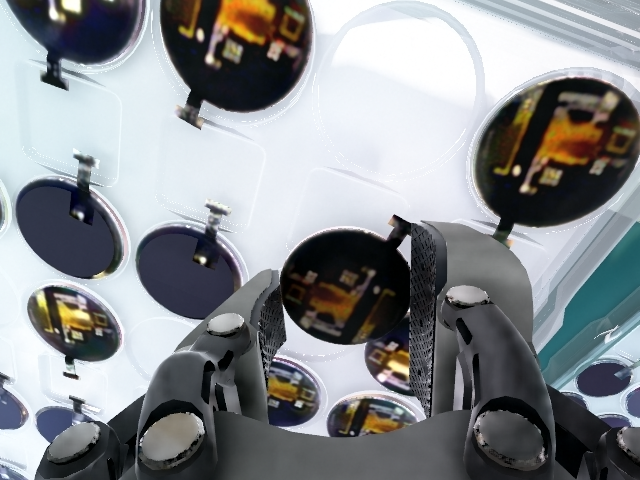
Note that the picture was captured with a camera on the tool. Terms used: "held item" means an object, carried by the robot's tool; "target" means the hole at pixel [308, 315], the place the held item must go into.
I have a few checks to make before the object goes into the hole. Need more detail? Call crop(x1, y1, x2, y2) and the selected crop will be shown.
crop(220, 100, 600, 480)
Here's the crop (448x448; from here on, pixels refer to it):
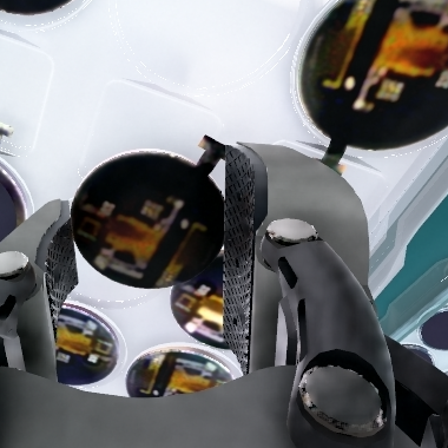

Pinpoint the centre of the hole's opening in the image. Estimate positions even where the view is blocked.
[104, 254]

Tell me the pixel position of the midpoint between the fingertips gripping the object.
[148, 211]

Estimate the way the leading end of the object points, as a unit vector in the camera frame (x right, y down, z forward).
[0.07, -0.39, 0.92]

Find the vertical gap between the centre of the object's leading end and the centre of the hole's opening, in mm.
11.5

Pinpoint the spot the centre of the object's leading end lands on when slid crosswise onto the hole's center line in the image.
[98, 276]

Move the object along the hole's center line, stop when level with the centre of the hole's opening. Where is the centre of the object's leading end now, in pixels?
[150, 199]

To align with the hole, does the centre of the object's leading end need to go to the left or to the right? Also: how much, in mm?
11.5 mm left

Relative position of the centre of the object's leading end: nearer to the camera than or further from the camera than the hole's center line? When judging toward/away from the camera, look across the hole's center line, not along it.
nearer

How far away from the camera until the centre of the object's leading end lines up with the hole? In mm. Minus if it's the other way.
25.7

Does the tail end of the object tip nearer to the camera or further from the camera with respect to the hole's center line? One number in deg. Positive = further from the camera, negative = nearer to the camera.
-4.5

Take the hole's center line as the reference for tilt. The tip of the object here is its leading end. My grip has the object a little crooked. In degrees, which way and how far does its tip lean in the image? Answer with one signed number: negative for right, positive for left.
3.0°

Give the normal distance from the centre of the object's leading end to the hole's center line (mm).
28.1
